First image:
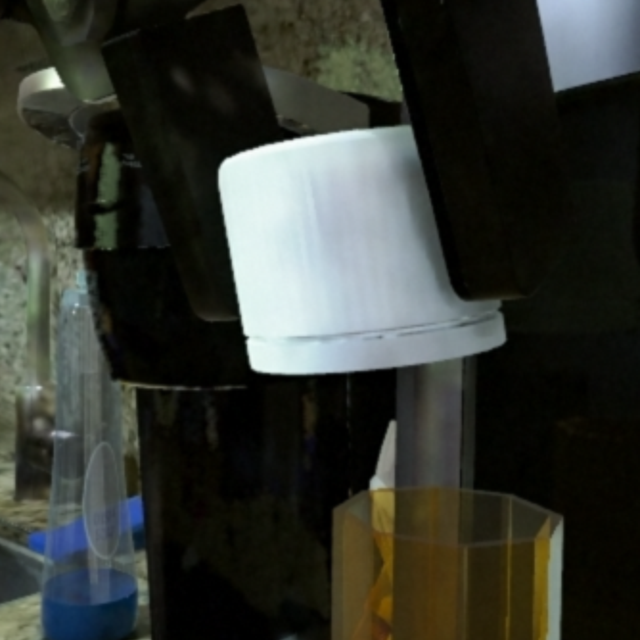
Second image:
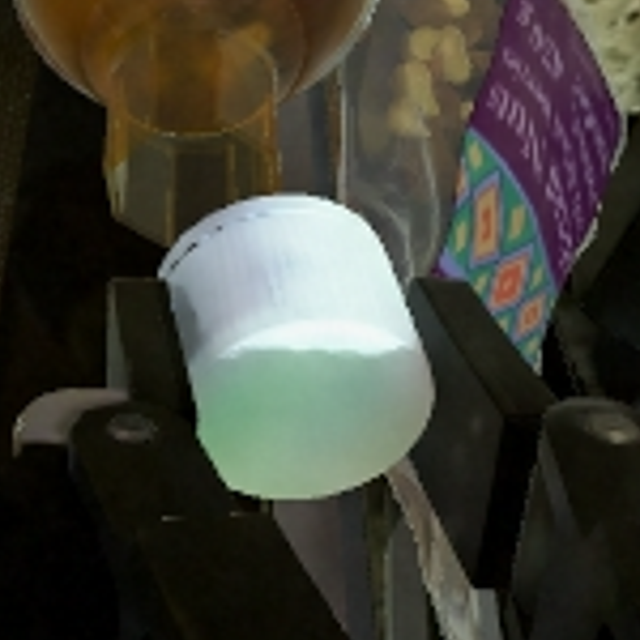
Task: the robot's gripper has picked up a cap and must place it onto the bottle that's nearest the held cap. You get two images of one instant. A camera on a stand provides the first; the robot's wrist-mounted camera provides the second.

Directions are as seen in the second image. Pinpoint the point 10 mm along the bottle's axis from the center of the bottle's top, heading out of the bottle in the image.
(193, 237)
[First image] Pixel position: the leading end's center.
(376, 352)
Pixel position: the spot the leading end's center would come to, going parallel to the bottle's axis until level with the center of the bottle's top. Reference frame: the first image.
(374, 496)
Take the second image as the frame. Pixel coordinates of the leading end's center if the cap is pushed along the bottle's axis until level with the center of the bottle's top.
(265, 195)
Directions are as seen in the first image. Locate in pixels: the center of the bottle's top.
(446, 512)
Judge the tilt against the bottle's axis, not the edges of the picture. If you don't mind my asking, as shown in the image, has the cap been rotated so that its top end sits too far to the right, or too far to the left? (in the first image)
Its top end sits 6.9° too far to the left.
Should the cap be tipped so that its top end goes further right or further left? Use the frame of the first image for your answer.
right
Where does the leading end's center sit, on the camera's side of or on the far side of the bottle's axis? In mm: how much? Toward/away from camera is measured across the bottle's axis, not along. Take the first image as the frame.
far side, 5 mm
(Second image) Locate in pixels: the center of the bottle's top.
(193, 187)
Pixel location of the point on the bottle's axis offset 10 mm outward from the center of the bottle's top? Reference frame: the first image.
(448, 425)
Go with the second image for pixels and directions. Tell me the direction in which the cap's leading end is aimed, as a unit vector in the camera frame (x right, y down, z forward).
[0.03, -0.64, 0.77]
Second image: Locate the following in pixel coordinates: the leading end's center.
(269, 287)
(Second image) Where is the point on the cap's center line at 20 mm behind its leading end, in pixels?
(291, 396)
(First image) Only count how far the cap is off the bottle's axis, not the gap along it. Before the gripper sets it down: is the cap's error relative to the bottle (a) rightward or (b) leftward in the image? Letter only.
b
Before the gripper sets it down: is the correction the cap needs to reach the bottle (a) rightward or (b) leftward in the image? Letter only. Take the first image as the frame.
a
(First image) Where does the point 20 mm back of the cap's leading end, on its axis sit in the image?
(358, 187)
